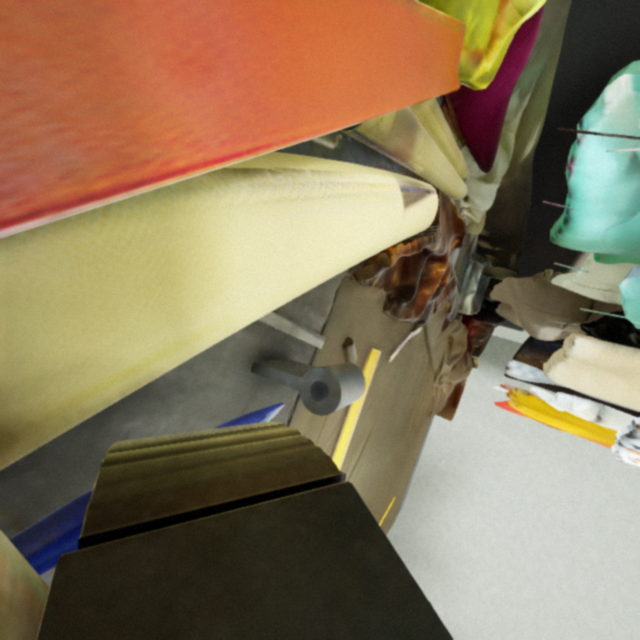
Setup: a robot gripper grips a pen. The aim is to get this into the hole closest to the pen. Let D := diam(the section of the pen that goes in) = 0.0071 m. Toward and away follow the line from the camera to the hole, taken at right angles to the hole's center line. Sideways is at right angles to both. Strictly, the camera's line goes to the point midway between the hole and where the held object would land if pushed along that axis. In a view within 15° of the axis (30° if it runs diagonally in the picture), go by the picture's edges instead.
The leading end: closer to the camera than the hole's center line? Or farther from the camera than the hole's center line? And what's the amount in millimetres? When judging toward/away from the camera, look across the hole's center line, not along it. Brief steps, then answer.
Leading end at [283, 404], hole at [319, 391]
Gap along the axis ≈ 27.3 mm
Pushed straight in, it lands at [319, 392]
Its miss has a component of 0.5 px farther from the camera
Scale that way ≈ 2.1 px/mm
Offset = 0.5 / 2.1 = 0.2 mm
Answer: Farther, 0.2 mm
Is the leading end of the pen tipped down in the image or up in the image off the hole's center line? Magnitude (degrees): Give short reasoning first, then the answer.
Leading end at [283, 404]
50 mm back along its center line: [138, 489]
If it were straight, that would be at [147, 449]
The difference has a component of 36.1 px down in the image
At about 4.98 px/mm, that's 36.1 / 4.98 = 7.2 mm
Its rear end leans asin(7.2 / 50) = 8° that way, so its leading end points up in the image
Answer: Up, 8 degrees
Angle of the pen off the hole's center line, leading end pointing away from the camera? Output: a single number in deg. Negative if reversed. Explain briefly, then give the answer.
Leading end at [283, 404]
50 mm back along its center line: [138, 489]
If it were straight, that would be at [147, 449]
The difference has a component of 22.3 px farther from the camera
At about 3.05 px/mm, that's 22.3 / 3.05 = 7.3 mm
Its rear end leans asin(7.3 / 50) = 8° that way, so its leading end points closer to the camera
Answer: -8
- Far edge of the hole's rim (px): [310, 394]
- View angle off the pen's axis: 44 degrees
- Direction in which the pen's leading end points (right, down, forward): [0.52, -0.14, 0.84]
